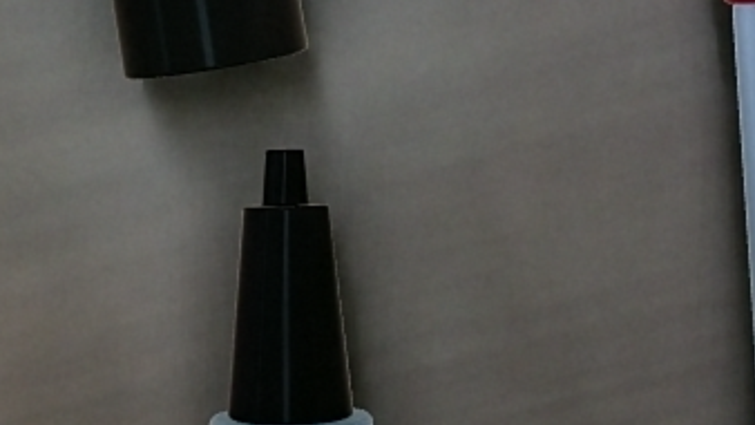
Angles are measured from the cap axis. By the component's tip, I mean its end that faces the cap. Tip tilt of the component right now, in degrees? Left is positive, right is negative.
-8°
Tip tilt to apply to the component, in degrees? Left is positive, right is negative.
+8°
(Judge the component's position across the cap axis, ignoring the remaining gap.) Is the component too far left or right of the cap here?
right
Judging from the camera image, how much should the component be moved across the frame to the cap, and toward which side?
4.8 mm toward the left
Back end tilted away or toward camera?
toward
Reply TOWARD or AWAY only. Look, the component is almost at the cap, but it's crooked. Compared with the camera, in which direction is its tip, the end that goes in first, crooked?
AWAY
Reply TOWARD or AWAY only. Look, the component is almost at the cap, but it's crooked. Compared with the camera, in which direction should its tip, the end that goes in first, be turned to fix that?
TOWARD
